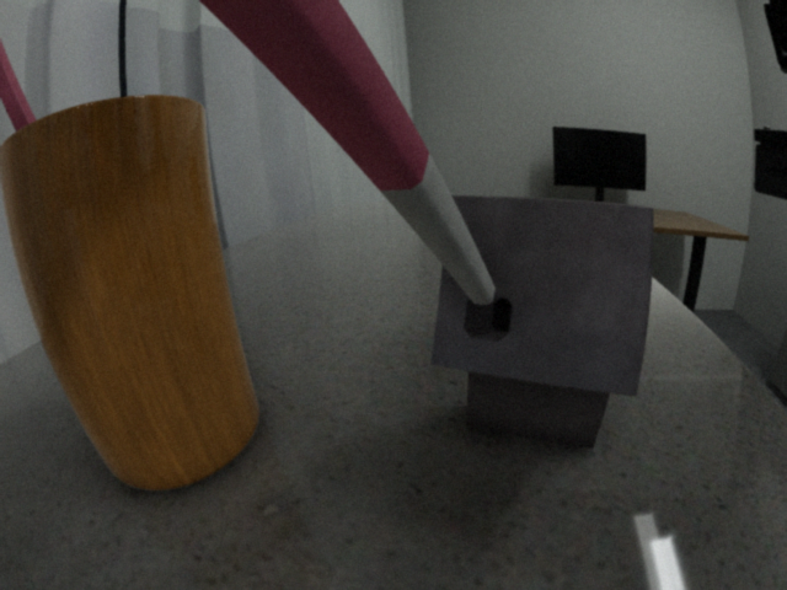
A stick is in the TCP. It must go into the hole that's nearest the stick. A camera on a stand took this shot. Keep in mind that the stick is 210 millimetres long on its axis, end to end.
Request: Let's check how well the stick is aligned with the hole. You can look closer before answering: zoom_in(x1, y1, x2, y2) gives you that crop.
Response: zoom_in(390, 220, 550, 380)
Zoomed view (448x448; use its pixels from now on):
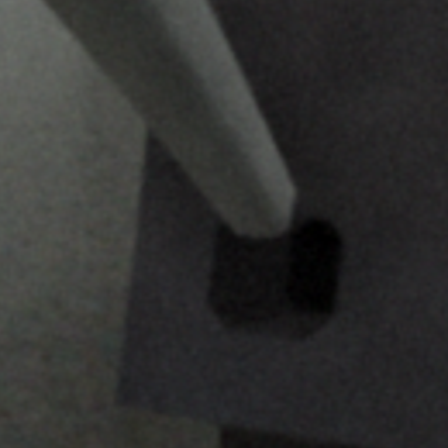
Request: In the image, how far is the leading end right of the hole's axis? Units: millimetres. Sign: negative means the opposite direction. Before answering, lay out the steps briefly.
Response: Leading end at (263, 209), hole at (273, 271)
Gap along the axis ≈ 14.7 mm
Pushed straight in, it lands at (301, 217)
Its miss has a component of 28.2 px right
Scale that way ≈ 11.54 px/mm
Offset = 28.2 / 11.54 = 2.4 mm
So: 2.4
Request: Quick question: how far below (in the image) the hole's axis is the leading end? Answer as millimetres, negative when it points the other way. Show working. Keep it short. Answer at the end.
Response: Leading end at (263, 209), hole at (273, 271)
Gap along the axis ≈ 14.7 mm
Pushed straight in, it lands at (301, 217)
Its miss has a component of 52.8 px up in the image
Scale that way ≈ 11.91 px/mm
Offset = 52.8 / 11.91 = 4.4 mm
So: -4.4
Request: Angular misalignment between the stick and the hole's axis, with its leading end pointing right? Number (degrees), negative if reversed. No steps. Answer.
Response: -1
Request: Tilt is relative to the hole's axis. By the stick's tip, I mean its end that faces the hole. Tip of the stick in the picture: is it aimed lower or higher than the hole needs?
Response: lower
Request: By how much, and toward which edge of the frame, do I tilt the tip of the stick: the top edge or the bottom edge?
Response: 16° toward the top edge
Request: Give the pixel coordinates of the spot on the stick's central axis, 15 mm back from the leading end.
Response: (210, 124)
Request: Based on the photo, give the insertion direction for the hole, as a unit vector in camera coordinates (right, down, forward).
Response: [0.46, 0.05, 0.89]
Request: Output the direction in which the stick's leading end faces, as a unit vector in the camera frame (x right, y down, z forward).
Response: [0.42, 0.32, 0.85]
